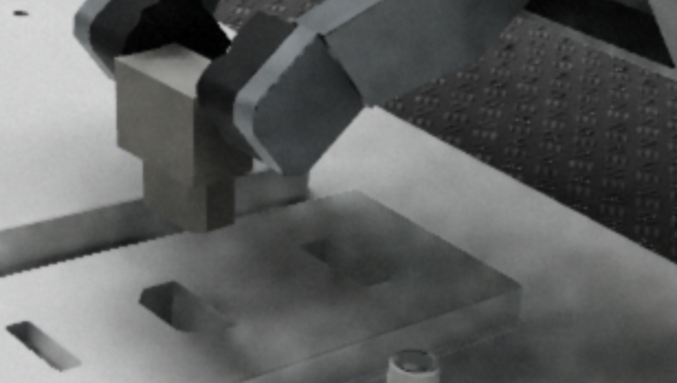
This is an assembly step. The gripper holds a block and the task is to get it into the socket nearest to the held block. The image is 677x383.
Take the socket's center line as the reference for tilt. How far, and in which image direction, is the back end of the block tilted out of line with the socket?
4° to the left
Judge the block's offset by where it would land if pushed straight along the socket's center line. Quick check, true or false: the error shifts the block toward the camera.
False
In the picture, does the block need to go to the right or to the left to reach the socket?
It needs to go to the right.
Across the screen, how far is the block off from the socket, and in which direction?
0.8 mm to the left
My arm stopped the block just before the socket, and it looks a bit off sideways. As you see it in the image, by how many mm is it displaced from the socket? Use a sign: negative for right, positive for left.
+0.8 mm
